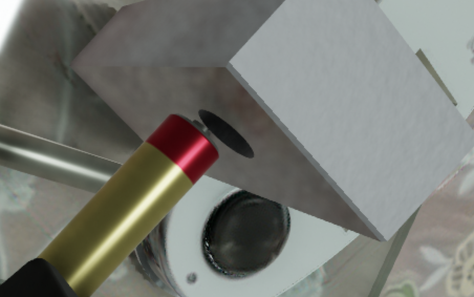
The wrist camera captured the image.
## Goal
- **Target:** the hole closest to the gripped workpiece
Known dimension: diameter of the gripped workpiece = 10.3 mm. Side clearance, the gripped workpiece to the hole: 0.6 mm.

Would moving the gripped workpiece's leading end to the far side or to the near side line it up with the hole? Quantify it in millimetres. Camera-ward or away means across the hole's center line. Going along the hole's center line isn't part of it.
far side, 5 mm

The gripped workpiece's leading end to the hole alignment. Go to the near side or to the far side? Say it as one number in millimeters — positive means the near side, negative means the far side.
-5

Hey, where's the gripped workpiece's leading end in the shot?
(202, 127)

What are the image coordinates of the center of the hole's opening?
(225, 134)

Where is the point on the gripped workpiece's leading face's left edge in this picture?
(179, 107)

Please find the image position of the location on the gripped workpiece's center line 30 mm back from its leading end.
(71, 268)

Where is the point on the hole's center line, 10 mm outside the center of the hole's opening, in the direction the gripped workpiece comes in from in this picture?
(184, 179)

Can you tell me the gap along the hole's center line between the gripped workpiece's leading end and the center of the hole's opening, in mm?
3 mm

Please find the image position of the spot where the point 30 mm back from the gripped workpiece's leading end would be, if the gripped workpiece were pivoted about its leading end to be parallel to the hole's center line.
(72, 269)

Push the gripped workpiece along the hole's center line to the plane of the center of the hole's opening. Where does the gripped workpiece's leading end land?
(214, 114)

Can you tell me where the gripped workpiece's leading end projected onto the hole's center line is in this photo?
(214, 146)
